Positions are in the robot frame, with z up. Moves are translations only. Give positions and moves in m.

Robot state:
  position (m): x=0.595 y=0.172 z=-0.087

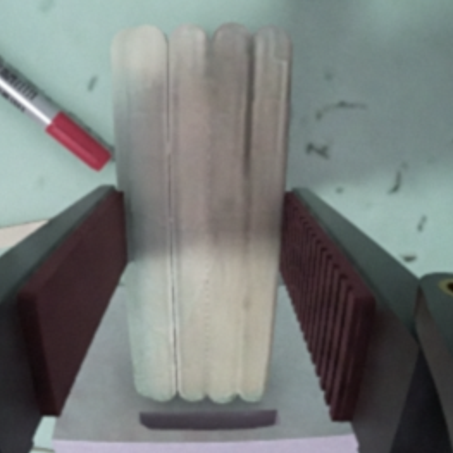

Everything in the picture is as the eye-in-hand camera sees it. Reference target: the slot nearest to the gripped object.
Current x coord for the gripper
0.595
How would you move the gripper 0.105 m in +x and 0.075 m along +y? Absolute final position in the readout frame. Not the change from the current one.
x=0.700 y=0.247 z=-0.087
